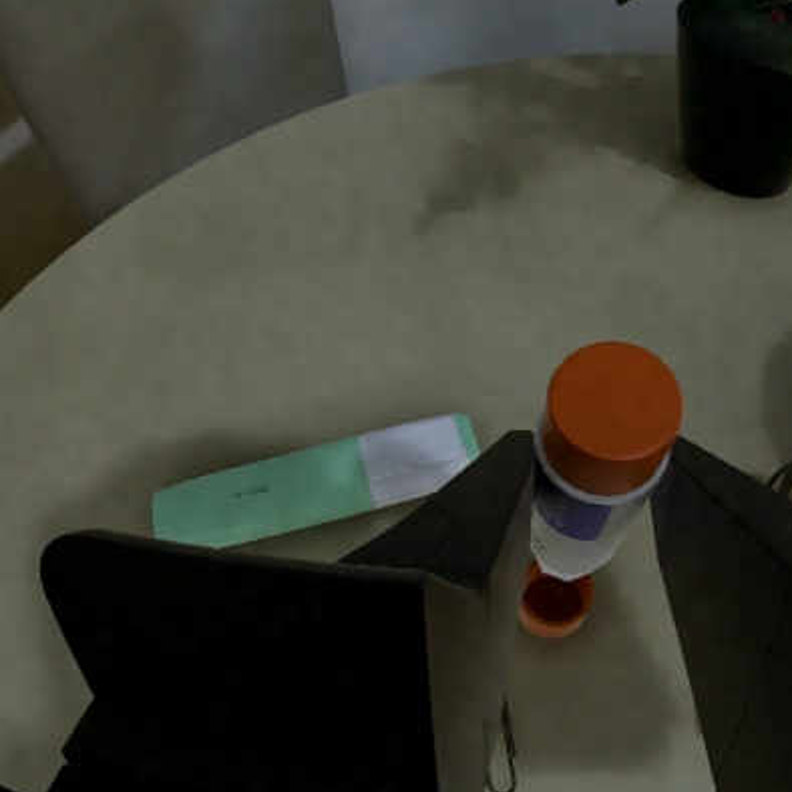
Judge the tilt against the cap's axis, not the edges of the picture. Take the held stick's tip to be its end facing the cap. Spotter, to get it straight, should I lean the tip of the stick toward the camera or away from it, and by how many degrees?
Toward the camera, 4°

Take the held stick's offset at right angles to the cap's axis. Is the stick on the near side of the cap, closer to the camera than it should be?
No
